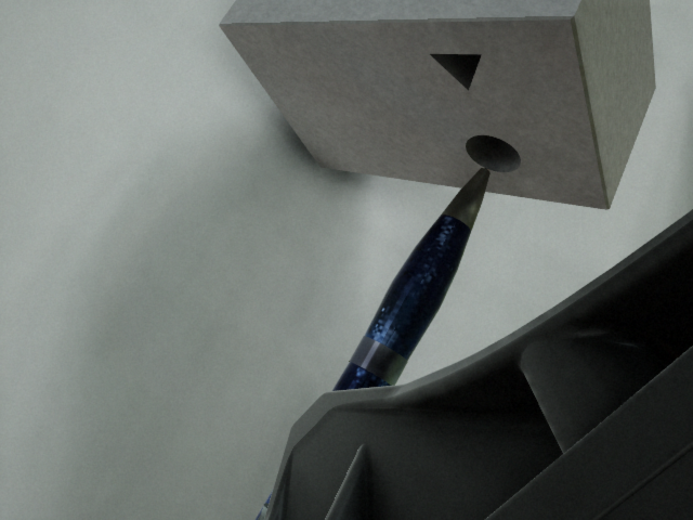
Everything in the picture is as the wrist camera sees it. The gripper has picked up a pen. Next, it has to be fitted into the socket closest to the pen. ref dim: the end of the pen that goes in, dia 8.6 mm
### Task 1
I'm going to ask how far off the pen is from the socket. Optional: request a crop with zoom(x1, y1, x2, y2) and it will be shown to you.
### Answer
zoom(370, 80, 570, 280)
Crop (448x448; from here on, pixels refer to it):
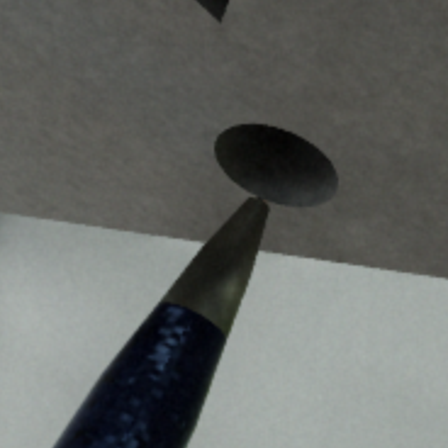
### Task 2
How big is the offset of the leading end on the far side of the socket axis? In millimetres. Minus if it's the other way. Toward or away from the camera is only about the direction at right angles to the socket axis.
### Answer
0.3
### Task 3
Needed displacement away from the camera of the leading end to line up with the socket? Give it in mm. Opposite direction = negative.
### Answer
-0.3
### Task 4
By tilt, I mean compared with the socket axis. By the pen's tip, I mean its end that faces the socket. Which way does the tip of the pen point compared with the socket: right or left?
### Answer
Right
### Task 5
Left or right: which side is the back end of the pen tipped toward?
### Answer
Left
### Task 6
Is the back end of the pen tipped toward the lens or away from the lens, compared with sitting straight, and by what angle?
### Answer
Away from the lens, 7°
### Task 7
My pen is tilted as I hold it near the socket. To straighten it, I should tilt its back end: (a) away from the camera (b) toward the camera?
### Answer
b
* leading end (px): (258, 204)
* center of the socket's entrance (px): (275, 166)
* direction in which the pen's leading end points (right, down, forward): [0.50, -0.84, 0.20]
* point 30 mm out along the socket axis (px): (155, 420)
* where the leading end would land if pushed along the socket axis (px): (275, 168)
